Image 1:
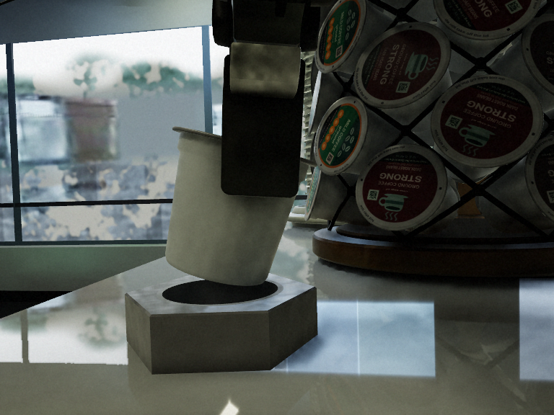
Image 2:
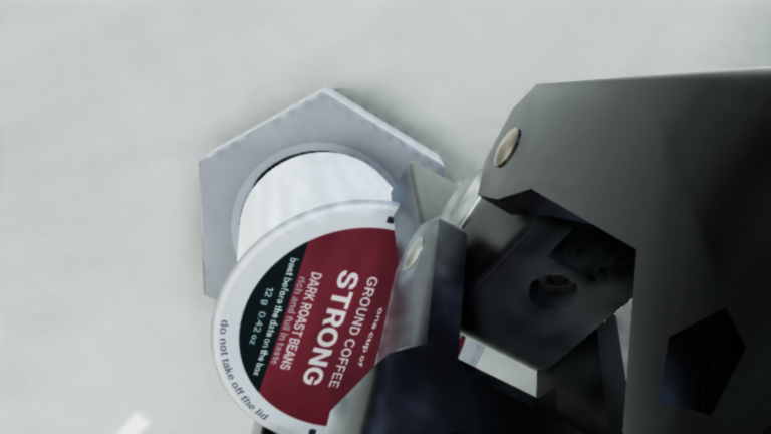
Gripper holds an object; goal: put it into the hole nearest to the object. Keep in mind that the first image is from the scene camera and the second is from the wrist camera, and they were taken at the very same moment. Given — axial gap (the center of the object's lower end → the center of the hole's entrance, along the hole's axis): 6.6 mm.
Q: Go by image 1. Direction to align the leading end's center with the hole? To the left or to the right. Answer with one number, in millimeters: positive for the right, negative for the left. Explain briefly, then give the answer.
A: Leading end at [216, 269], hole at [220, 289]
Gap along the axis ≈ 6.6 mm
Pushed straight in, it lands at [216, 287]
Its miss has a component of 4.1 px to the left
Scale that way ≈ 2.89 px/mm
Offset = 4.1 / 2.89 = 1.4 mm
Final answer: 1.4

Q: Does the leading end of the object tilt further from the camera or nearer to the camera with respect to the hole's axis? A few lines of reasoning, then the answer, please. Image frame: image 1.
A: If it were straight, the object would be seen about 80° from end-on
It's seen about 76° from end-on
Its rear end leans 80 - 76 = 4° nearer to the camera, so its leading end points further from the camera
Final answer: further

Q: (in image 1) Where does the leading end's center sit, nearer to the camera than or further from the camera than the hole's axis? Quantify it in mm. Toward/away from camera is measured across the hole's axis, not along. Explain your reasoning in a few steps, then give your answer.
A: Image 1: leading end at [216, 269], hole at [220, 289]
Image 2: leading end at [320, 224], hole at [321, 232]
Let g be the gap along the axis, d the offset away from image 1's camera, and s the offset to the right in image 1
s ≈ -1.4 mm
In image 1 it looks 7.2 mm out along the axis: 0.98 g + 0.22 d = 7.2
In image 2 it looks -1.7 mm out along the axis: 0.28 g - 0.94 d + 0.18 s = -1.7
Solving: g = 6.6 mm, d = 3.5 mm
Final answer: further, 3.5 mm

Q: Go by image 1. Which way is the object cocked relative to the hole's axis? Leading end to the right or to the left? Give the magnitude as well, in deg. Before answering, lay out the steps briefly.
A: Leading end at [216, 269]
20 mm back along its center line: [229, 214]
If it were straight, that would be at [214, 212]
The difference has a component of 15.3 px to the right
At about 2.88 px/mm, that's 15.3 / 2.88 = 5.3 mm
Its rear end leans asin(5.3 / 20) = 15° that way, so its leading end points to the left
Final answer: left, 15°
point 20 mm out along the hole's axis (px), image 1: [218, 231]
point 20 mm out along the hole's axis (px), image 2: [315, 257]
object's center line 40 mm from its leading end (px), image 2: [353, 318]
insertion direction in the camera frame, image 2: [-0.02, -0.25, 0.97]
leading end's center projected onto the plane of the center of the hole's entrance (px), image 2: [321, 217]
